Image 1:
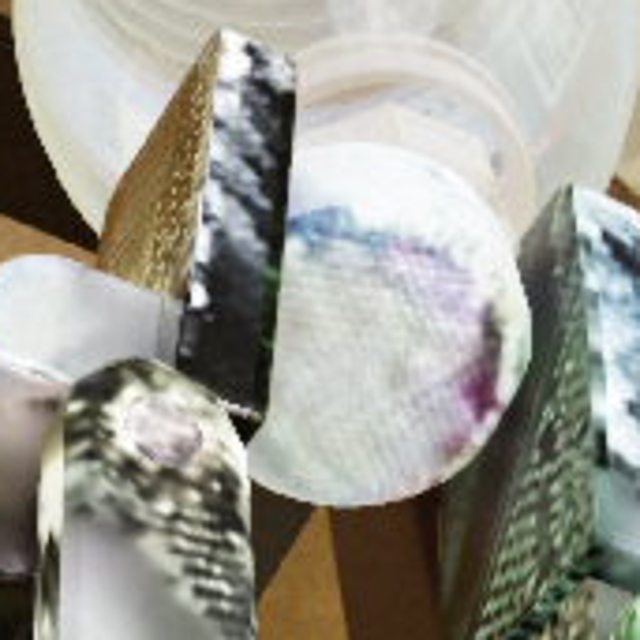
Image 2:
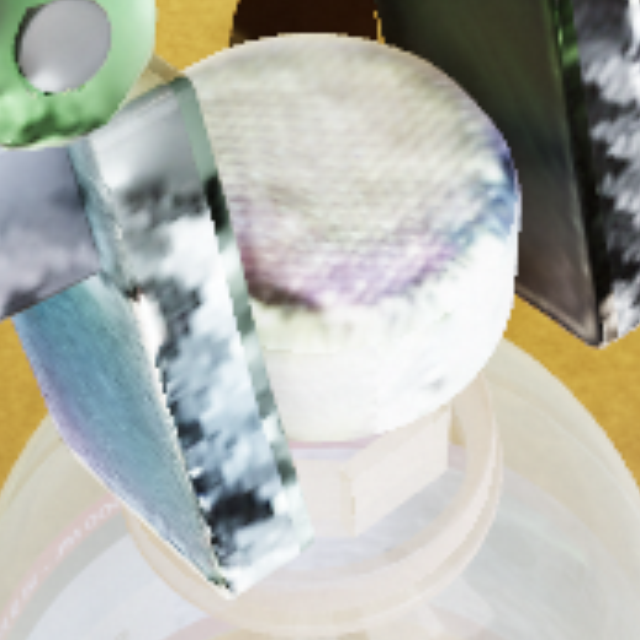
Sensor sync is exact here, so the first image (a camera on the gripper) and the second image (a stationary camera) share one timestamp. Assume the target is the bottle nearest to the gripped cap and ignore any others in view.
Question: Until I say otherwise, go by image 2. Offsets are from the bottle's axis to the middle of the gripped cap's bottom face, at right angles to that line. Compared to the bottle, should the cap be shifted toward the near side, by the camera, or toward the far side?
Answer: Toward the near side, 4.2 mm.

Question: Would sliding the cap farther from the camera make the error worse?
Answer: Yes

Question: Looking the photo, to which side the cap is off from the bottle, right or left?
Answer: Right

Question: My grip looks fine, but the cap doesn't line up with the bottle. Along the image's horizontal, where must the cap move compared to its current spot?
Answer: To the left of it.
